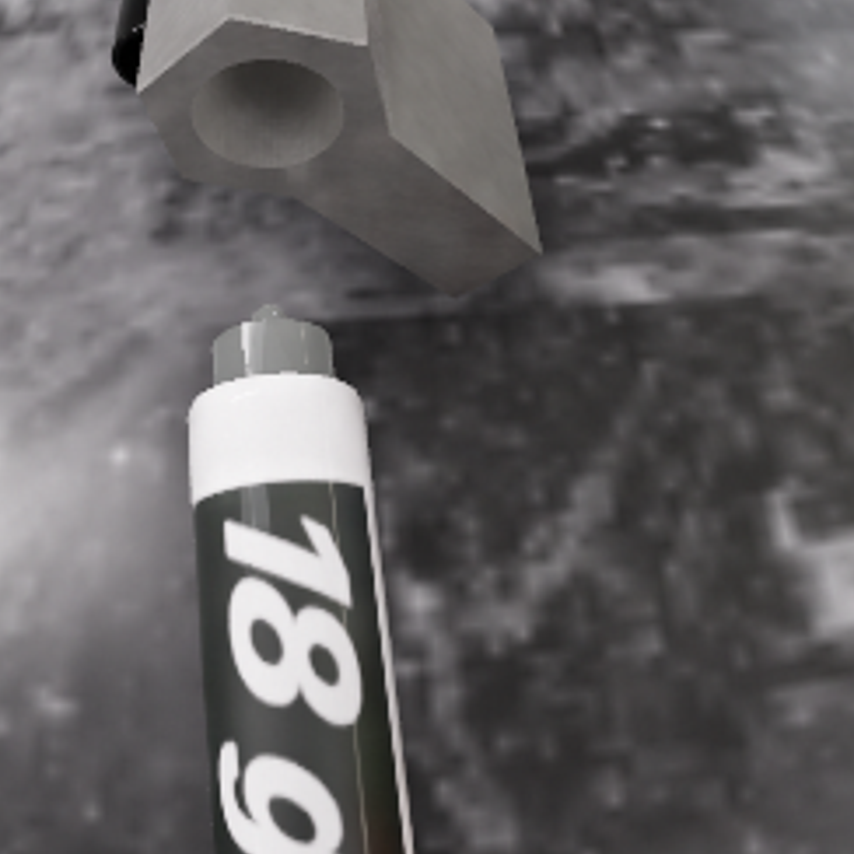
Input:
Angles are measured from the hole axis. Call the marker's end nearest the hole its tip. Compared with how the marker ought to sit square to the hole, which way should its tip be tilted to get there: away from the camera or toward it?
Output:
Away from the camera
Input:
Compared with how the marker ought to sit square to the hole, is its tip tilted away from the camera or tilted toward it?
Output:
Toward it
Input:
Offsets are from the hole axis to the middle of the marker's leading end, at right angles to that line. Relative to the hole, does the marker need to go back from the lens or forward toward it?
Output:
Forward toward the lens, 1.8 mm.
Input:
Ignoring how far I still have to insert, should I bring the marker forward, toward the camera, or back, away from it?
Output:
I should bring it forward.
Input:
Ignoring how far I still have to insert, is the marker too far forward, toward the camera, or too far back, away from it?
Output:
It's too far back.
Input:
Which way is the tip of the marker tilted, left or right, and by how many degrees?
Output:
Left, 3.8 degrees
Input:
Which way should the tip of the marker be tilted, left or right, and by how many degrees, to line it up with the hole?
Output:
Right, 3.8 degrees
